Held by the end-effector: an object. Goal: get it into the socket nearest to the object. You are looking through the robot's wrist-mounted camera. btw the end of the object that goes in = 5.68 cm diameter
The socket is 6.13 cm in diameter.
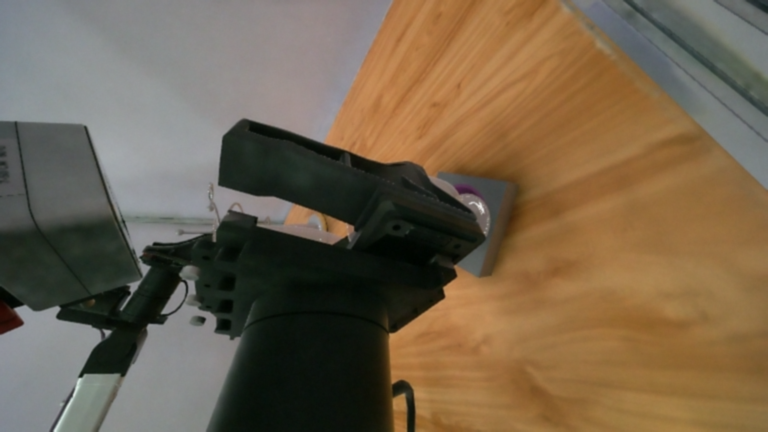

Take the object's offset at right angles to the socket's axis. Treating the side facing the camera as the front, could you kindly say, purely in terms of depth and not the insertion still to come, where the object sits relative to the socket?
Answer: In front of it
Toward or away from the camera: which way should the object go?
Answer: Away from the camera
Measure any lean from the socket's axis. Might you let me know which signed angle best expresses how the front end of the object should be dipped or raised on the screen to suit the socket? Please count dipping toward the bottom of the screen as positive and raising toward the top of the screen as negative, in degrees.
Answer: -3.0°
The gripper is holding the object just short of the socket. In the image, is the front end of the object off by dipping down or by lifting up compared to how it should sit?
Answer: down
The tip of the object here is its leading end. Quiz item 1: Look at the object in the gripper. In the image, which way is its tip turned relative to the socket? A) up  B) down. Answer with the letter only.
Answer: B
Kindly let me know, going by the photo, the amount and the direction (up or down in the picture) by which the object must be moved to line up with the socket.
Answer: Up, 5.8 mm
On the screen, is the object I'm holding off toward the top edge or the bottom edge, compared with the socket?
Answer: bottom
